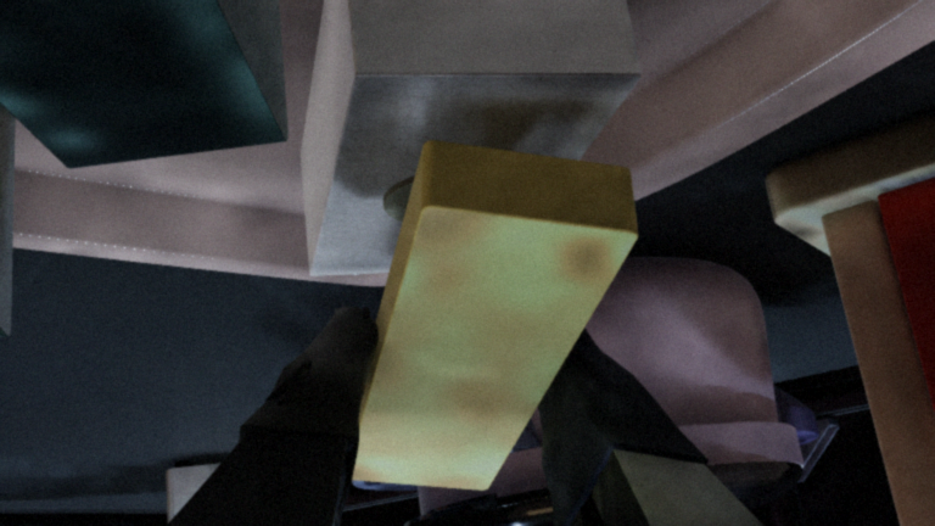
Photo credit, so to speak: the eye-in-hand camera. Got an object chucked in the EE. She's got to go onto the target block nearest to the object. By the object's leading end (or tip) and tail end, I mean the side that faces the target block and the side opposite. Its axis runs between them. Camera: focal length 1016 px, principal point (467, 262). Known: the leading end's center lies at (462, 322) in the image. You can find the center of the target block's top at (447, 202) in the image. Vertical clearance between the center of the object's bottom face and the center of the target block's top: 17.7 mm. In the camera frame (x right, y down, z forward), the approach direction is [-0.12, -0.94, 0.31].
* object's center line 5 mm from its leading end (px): (462, 352)
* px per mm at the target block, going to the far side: 2.5
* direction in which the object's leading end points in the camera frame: [0.00, -0.82, 0.57]
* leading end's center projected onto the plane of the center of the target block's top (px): (448, 207)
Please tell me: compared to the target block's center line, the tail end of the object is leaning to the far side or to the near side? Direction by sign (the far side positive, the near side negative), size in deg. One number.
-17
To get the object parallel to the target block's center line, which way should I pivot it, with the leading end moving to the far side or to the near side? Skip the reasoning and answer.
near side
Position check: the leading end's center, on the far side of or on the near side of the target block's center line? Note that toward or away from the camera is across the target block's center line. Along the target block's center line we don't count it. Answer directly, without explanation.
far side
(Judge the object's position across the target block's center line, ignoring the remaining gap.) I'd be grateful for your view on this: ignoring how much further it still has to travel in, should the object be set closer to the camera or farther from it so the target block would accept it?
closer
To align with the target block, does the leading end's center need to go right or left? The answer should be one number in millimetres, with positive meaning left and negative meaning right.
0.0
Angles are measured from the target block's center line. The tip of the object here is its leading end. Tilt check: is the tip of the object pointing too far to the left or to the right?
right
